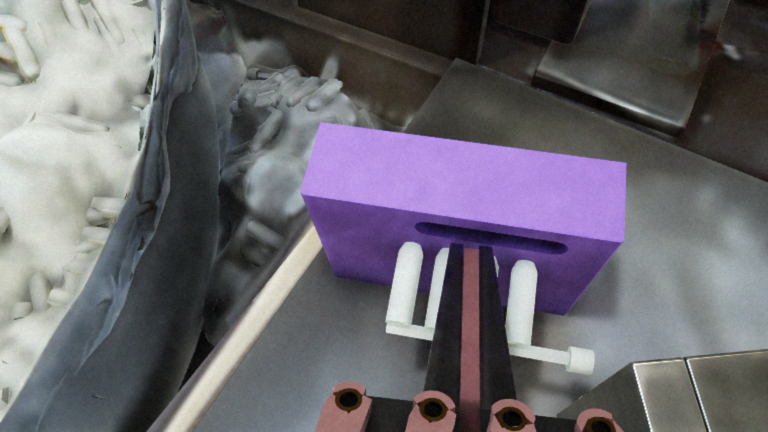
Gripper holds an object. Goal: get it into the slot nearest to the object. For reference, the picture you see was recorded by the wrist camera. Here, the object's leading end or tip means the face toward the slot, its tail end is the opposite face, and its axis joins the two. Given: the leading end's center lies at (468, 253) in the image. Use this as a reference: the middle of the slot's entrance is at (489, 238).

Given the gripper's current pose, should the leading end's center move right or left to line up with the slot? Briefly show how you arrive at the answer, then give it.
Leading end at (468, 253), slot at (489, 238)
Gap along the axis ≈ 0.6 mm
Pushed straight in, it lands at (468, 252)
Its miss has a component of 19.2 px left
Scale that way ≈ 3.04 px/mm
Offset = 19.2 / 3.04 = 6.3 mm
=> right
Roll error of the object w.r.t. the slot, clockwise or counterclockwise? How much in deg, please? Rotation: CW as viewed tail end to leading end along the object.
clockwise, 1 degree
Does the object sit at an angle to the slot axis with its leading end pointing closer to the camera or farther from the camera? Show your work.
Leading end at (468, 253)
10 mm back along its center line: (464, 281)
If it were straight, that would be at (464, 281)
The difference has a component of 0.6 px farther from the camera
At about 0.98 px/mm, that's 0.6 / 0.98 = 0.6 mm
Its tail end leans asin(0.6 / 10) = 3° that way, so its leading end points closer to the camera
=> closer
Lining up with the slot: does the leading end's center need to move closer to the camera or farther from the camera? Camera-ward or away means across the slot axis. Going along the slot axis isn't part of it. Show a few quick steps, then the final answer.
Leading end at (468, 253), slot at (489, 238)
Gap along the axis ≈ 0.6 mm
Pushed straight in, it lands at (468, 252)
Its miss has a component of 16.9 px farther from the camera
Scale that way ≈ 1.17 px/mm
Offset = 16.9 / 1.17 = 14.4 mm
=> closer
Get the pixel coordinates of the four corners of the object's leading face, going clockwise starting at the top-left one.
(401, 239), (538, 261), (534, 267), (402, 246)
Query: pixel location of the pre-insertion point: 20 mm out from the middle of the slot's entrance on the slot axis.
(482, 297)
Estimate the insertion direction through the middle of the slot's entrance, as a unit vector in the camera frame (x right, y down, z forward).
[0.20, -0.89, 0.41]
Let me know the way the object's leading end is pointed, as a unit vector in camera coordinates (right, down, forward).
[0.19, -0.91, 0.36]
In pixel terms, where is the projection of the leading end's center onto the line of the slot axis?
(489, 240)
